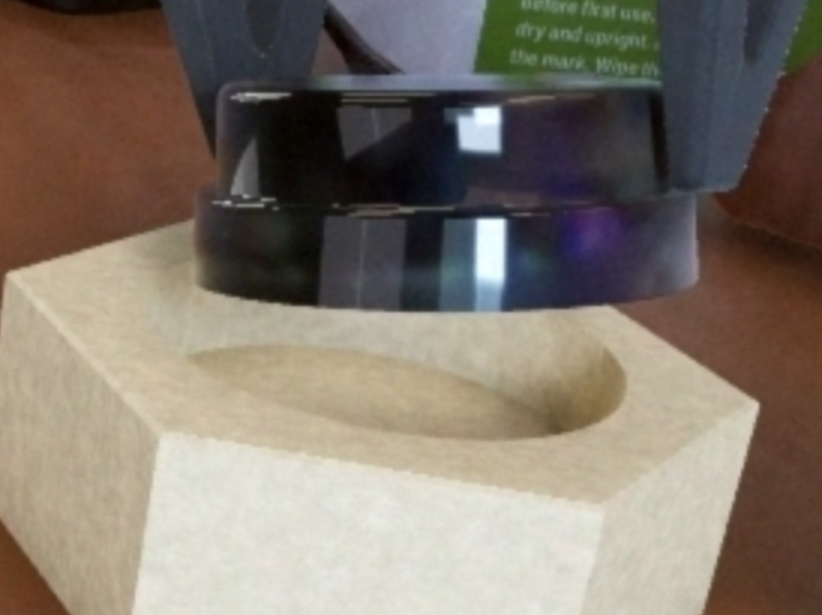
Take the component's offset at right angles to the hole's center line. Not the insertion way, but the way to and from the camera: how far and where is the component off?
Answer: 9.2 mm too close to the camera
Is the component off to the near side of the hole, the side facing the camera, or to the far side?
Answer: near
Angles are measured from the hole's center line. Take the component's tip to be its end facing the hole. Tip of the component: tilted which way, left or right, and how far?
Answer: 11.1° to the right
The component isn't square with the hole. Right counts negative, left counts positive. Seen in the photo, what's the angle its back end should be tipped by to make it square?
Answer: -11.1°
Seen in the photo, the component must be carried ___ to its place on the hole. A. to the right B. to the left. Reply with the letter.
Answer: B
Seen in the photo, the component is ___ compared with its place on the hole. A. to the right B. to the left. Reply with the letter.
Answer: A
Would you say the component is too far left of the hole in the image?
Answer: No
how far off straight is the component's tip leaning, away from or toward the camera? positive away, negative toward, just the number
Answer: -10.3°
